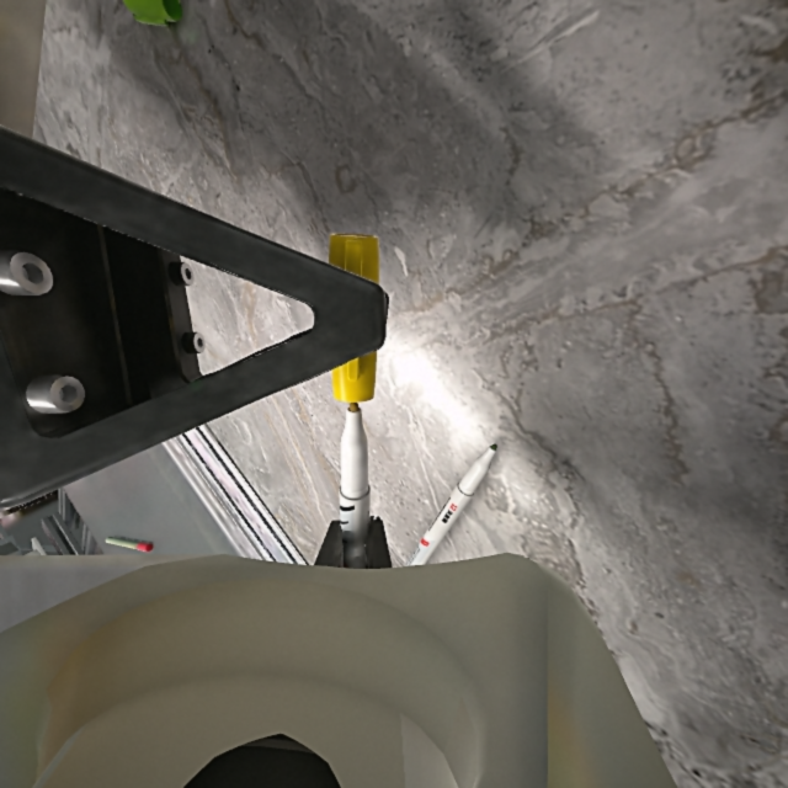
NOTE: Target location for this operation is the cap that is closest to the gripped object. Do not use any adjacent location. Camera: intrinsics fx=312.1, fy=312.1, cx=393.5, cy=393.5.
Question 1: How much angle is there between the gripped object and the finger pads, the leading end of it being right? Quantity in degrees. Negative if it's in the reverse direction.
-0.5
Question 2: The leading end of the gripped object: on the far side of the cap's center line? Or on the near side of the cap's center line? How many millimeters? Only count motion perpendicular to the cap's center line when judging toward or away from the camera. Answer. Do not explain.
0 mm
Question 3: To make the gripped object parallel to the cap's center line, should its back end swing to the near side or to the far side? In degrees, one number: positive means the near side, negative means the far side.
12.2
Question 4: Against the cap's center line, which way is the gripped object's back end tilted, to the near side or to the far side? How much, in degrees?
12.2° to the far side
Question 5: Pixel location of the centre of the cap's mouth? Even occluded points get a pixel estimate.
[354, 396]
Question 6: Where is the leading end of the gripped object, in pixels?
[353, 400]
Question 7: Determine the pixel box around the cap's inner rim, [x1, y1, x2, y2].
[336, 392, 371, 401]
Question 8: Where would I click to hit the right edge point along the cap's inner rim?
[371, 396]
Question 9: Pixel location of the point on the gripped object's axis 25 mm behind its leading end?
[354, 470]
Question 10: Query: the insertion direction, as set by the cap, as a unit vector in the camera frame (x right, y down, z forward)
[0.03, -0.96, -0.26]
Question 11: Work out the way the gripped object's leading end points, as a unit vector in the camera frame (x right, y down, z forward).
[0.05, -0.89, -0.46]
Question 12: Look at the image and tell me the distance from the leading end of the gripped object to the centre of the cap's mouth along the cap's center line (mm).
1
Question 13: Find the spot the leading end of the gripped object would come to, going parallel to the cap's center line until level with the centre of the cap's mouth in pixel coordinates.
[353, 396]
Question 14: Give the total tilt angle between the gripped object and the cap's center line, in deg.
12.2
